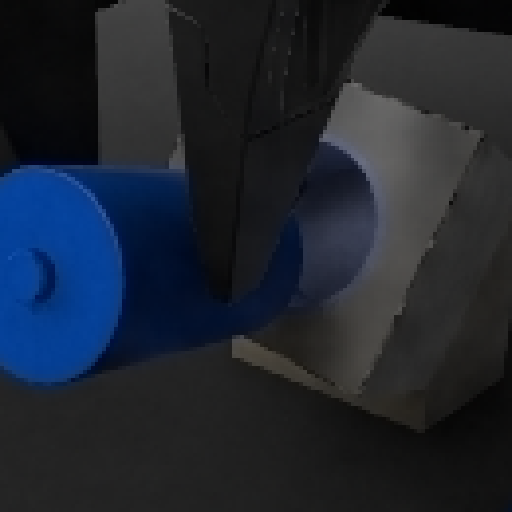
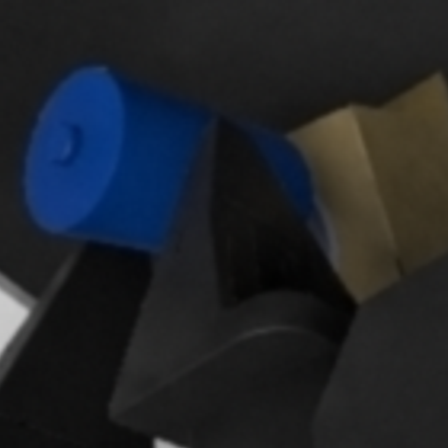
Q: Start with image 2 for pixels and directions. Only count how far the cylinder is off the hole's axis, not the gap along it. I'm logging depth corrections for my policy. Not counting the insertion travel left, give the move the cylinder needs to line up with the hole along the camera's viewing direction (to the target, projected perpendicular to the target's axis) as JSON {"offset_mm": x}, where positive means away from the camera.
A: {"offset_mm": 3.4}
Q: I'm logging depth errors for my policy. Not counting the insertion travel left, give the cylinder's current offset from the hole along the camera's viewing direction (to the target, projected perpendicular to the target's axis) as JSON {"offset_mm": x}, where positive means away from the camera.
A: {"offset_mm": -3.4}
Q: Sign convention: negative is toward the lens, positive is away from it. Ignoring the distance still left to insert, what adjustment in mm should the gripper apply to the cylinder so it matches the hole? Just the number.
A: 3.4
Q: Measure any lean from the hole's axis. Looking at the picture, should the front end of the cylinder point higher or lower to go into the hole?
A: higher
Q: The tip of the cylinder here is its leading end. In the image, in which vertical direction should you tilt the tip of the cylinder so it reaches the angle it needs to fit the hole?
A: Up
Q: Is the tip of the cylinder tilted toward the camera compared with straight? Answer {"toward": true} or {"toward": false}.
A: {"toward": true}
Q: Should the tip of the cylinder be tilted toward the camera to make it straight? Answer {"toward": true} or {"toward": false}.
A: {"toward": false}
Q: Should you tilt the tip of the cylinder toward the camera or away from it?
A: away
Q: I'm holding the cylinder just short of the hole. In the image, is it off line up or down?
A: up
